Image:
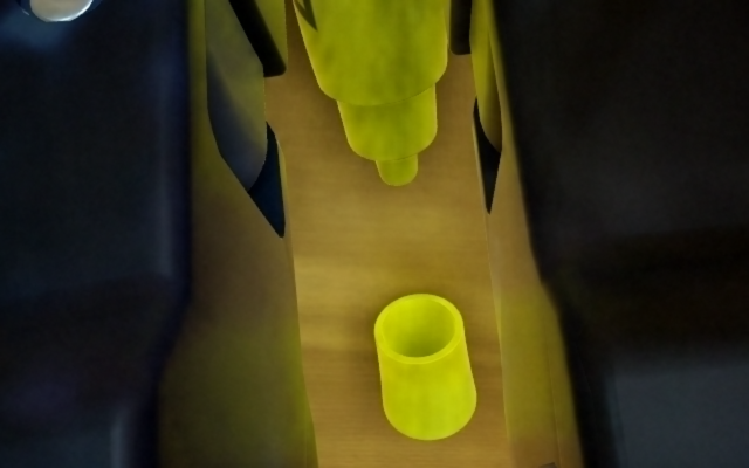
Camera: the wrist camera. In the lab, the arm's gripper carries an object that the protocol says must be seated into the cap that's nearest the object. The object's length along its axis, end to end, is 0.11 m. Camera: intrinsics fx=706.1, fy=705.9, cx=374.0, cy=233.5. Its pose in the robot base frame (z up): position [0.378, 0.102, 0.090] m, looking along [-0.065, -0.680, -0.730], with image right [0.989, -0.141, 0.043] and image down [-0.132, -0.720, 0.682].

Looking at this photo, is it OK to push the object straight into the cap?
Yes. It's lined up and straight, so slide it straight in.

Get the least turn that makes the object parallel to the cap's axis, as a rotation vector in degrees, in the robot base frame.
[-2, 0, 0]

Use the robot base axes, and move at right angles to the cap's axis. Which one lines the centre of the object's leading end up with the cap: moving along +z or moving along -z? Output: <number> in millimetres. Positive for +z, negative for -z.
-2

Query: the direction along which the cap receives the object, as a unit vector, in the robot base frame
[0.00, -1.00, 0.00]

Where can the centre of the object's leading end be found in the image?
(400, 184)

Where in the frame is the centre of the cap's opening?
(418, 327)

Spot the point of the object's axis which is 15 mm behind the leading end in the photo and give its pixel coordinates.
(386, 96)

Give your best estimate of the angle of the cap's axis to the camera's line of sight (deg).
39

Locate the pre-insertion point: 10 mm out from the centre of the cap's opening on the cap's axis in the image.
(412, 289)

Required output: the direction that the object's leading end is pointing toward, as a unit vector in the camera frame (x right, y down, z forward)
[0.15, 0.70, 0.70]

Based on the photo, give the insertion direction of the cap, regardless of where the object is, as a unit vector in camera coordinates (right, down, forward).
[0.14, 0.72, 0.68]

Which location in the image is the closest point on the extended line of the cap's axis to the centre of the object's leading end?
(394, 176)

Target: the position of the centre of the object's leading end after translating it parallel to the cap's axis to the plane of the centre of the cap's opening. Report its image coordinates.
(423, 335)

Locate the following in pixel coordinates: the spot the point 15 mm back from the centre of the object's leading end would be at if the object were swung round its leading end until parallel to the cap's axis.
(387, 94)
